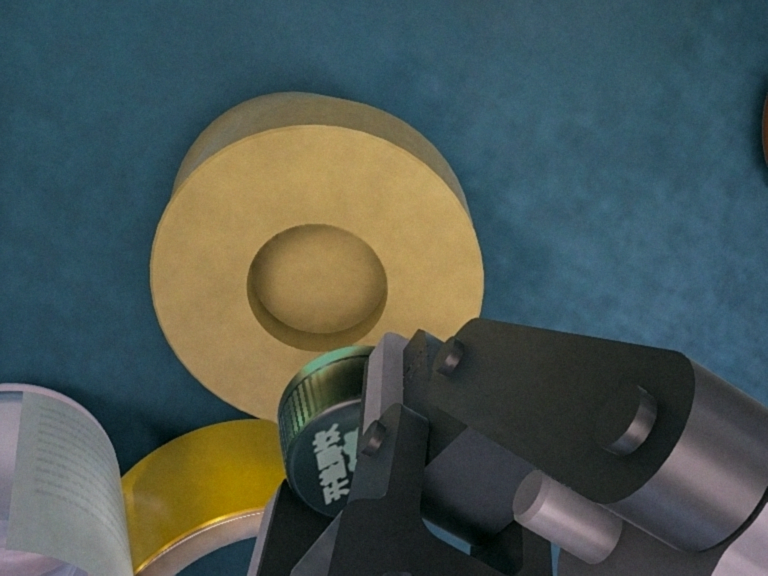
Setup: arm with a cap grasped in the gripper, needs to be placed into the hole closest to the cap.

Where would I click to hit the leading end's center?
(353, 409)
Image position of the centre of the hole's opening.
(317, 289)
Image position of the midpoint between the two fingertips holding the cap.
(371, 459)
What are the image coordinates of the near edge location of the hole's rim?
(322, 223)
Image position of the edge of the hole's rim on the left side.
(246, 283)
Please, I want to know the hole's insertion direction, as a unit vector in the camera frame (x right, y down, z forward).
[-0.01, -0.42, 0.91]
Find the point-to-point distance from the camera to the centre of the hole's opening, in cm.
20.3 cm
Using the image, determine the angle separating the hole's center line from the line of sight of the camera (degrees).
25 deg
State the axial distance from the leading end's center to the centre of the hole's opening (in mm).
34 mm
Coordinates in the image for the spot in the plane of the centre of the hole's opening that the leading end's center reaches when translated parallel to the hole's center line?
(357, 330)
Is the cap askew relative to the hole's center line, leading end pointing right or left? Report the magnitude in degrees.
Left, 12 deg
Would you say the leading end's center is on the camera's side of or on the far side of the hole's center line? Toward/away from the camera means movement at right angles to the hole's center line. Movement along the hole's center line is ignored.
Far side
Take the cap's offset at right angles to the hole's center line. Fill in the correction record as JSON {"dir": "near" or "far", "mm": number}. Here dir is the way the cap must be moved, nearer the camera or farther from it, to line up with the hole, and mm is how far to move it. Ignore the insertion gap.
{"dir": "near", "mm": 10}
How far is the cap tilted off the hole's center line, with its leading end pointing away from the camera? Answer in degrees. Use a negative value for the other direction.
-3
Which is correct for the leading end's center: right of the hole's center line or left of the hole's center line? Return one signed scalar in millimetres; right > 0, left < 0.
10
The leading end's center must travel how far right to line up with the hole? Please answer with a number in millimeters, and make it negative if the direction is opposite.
-10
